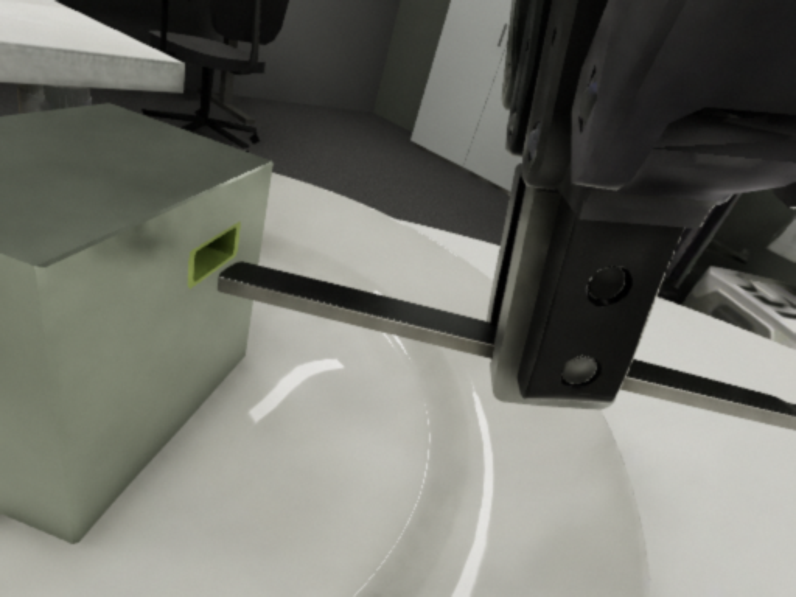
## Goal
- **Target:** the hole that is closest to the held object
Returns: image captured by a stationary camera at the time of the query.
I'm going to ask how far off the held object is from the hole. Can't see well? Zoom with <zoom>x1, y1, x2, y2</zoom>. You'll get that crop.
<zoom>20, 110, 460, 550</zoom>
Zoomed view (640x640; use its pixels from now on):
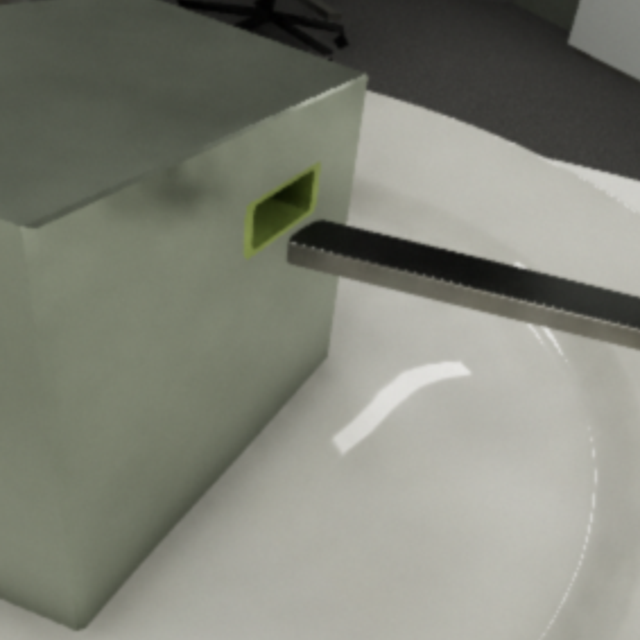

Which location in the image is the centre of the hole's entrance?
x=284, y=208

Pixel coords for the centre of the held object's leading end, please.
x=300, y=239

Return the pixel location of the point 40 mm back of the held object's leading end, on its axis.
x=593, y=312

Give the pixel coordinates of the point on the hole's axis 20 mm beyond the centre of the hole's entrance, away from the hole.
x=410, y=255

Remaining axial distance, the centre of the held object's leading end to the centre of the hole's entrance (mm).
7.9 mm

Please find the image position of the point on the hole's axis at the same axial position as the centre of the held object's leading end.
x=333, y=226

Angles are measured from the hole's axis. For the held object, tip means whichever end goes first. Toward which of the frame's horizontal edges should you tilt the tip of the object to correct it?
Toward the top edge

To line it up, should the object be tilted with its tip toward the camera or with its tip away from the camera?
Tilt it 3° with its tip away from the camera.

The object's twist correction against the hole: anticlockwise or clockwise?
The twist correction is anticlockwise.

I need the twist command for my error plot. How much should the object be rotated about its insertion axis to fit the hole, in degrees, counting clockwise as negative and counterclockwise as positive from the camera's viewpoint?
10°

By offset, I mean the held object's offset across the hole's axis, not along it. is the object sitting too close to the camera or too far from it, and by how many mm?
too close to the camera, 9.3 mm

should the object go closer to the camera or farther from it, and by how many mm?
farther from the camera, 9.3 mm

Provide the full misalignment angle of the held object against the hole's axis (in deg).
7°
